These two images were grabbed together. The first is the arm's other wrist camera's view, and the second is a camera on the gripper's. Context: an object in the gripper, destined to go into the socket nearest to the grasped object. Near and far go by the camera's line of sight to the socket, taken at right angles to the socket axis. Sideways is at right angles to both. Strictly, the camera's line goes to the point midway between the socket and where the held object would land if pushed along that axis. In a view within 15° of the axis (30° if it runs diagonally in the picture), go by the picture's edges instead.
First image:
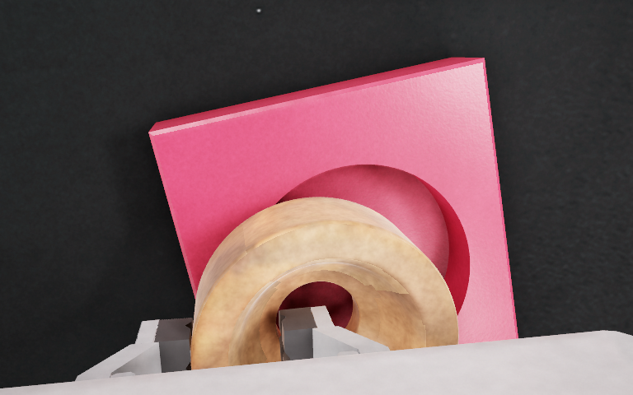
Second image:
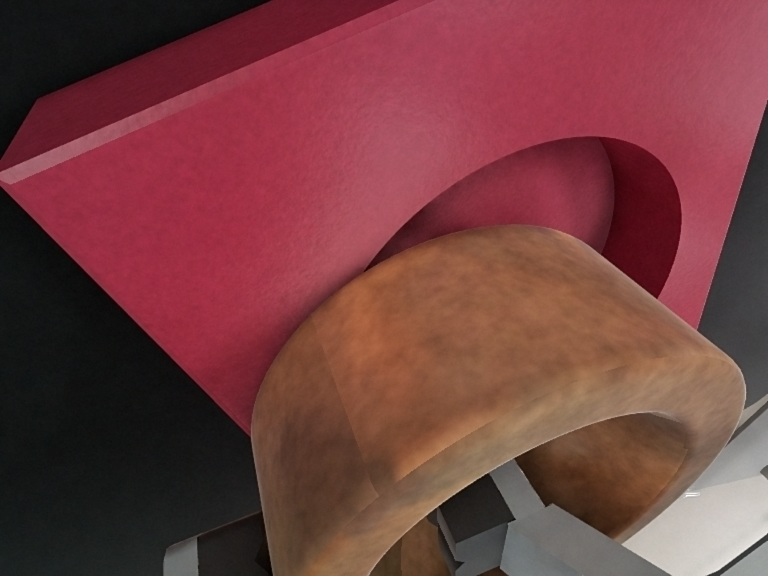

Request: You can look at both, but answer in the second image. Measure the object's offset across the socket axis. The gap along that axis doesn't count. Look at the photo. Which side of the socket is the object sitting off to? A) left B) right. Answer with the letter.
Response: A

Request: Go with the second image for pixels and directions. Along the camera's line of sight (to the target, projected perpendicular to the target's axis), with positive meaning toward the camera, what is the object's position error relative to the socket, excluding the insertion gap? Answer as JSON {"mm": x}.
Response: {"mm": -1}
